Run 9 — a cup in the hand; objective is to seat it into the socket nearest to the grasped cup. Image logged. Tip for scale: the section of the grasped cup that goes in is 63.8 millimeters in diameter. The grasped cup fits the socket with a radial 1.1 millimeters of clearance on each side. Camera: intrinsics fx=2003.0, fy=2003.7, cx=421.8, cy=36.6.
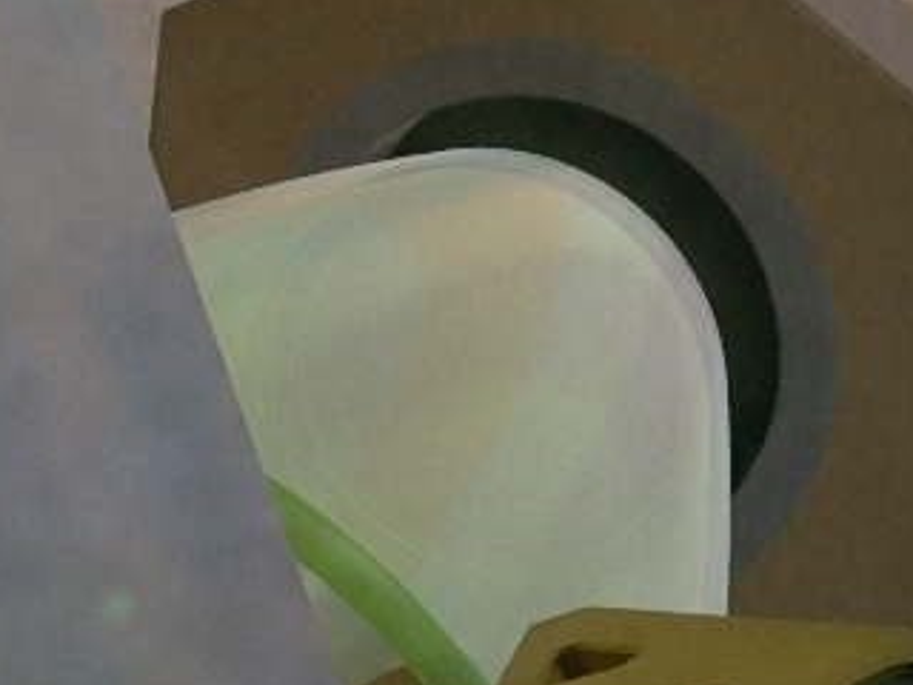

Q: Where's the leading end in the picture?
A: [494, 376]

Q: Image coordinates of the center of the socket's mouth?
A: [530, 339]

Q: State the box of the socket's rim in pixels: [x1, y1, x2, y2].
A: [300, 95, 779, 575]

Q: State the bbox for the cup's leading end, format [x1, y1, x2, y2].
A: [275, 146, 726, 600]

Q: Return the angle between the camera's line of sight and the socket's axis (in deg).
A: 24 degrees

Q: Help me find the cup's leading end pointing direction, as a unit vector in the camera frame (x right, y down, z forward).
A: [0.27, -0.12, 0.96]

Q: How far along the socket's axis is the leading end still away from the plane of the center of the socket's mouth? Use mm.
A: 16.5 mm

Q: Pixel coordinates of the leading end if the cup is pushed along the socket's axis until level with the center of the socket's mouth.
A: [530, 335]

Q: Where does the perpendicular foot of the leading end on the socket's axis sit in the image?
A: [493, 380]

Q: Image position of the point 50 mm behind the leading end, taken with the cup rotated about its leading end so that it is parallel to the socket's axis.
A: [350, 536]

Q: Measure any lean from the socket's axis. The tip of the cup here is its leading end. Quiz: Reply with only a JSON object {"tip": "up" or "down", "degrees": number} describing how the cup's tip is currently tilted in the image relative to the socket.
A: {"tip": "down", "degrees": 3}

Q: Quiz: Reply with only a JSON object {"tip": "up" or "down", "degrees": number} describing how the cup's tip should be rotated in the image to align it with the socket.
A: {"tip": "up", "degrees": 3}

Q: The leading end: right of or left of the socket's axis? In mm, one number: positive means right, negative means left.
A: 0.0

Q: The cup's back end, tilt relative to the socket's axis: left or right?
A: right

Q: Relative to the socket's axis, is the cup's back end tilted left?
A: no

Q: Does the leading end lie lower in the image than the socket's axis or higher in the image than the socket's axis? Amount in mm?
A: higher, 0.5 mm

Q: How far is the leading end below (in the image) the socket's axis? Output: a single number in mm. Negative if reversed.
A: -0.5
